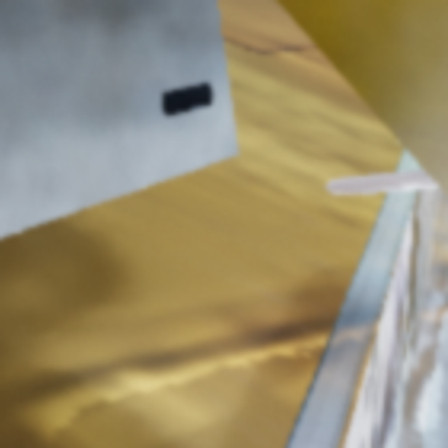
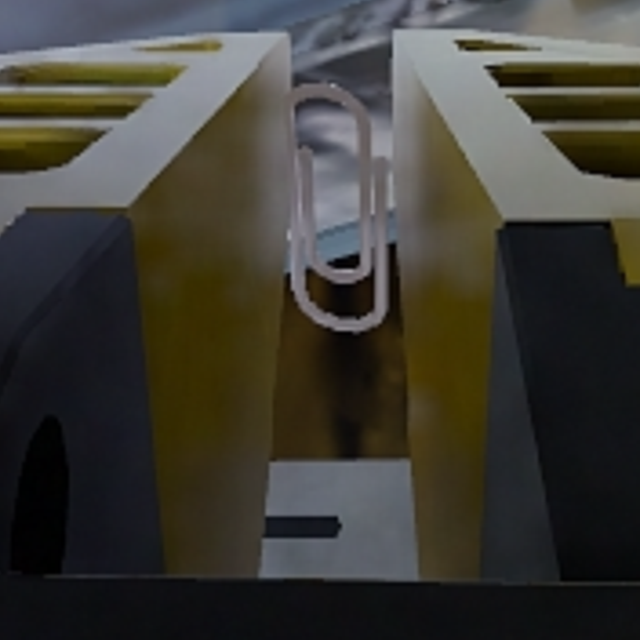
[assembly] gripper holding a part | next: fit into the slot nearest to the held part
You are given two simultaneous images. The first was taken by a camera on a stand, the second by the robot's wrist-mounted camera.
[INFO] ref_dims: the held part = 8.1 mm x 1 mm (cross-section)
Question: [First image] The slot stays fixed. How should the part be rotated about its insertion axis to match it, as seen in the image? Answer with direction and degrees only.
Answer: counterclockwise 13 degrees

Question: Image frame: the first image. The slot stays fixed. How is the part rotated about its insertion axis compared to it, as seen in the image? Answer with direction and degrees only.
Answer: clockwise 13 degrees

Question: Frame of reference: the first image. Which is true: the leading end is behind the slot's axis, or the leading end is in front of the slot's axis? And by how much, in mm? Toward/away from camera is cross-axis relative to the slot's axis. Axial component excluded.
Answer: In front, 4.9 mm

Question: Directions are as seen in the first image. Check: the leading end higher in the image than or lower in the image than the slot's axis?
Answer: Lower

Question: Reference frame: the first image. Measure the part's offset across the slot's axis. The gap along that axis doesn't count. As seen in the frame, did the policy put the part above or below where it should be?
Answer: Below

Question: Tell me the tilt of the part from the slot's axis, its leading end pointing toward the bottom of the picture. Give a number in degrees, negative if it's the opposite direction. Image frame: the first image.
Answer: 1

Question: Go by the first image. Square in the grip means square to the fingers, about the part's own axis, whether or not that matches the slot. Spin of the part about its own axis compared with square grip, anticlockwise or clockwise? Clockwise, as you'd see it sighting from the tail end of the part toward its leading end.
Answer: Clockwise

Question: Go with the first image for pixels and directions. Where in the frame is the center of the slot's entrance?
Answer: [188, 99]

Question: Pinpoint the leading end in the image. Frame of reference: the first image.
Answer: [332, 188]

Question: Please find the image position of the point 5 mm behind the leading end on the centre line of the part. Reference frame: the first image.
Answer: [383, 183]

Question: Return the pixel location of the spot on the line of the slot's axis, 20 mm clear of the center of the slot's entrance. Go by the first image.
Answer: [375, 76]

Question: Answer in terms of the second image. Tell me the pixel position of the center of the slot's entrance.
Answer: [289, 526]

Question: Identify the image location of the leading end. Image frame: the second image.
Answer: [340, 328]

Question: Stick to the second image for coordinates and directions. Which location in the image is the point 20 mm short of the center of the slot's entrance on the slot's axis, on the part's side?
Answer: [258, 394]

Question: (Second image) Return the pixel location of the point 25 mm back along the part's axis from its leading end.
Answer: [333, 123]

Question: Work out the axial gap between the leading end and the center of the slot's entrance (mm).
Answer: 17.0 mm

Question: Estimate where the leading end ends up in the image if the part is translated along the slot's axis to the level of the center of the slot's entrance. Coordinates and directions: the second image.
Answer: [358, 442]

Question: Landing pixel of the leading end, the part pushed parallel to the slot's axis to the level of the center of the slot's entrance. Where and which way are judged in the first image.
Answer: [167, 201]

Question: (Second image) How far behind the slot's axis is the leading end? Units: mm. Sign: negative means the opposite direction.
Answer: 7.3

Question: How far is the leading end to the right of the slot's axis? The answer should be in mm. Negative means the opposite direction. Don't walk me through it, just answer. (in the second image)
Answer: 7.6
